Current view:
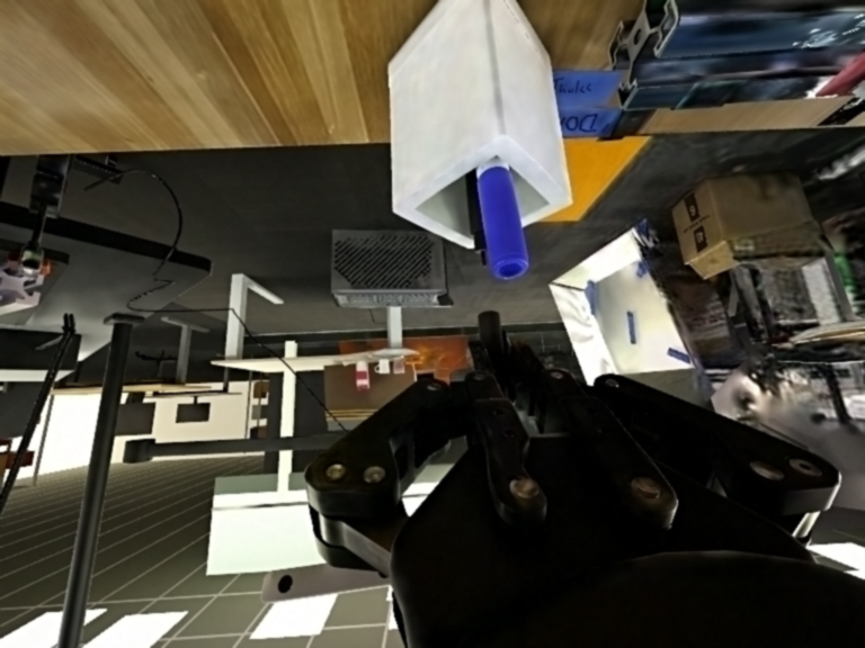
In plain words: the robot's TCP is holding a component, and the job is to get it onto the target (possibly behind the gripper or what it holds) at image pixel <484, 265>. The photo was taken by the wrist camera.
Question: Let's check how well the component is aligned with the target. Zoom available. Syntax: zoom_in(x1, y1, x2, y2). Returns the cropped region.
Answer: zoom_in(400, 230, 540, 370)
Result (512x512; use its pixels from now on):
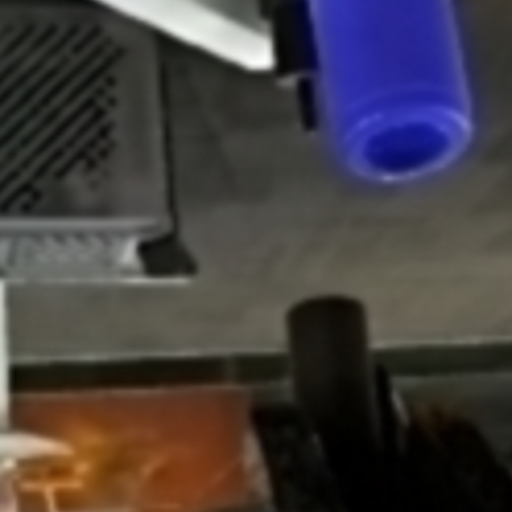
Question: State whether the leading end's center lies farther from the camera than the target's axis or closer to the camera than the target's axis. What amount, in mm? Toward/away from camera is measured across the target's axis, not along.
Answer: Farther, 0.2 mm
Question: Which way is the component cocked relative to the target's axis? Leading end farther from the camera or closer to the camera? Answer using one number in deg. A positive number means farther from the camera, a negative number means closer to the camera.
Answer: 10
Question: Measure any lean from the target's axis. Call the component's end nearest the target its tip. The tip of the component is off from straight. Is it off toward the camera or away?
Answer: away
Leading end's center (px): (325, 311)
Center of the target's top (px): (309, 132)
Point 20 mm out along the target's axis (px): (320, 249)
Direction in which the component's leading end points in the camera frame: [-0.02, -0.92, 0.39]
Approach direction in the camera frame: [-0.05, -0.97, 0.22]
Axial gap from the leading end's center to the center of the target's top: 30.1 mm
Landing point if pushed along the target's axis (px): (309, 132)
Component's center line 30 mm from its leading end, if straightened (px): (343, 504)
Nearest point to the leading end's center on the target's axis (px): (326, 311)
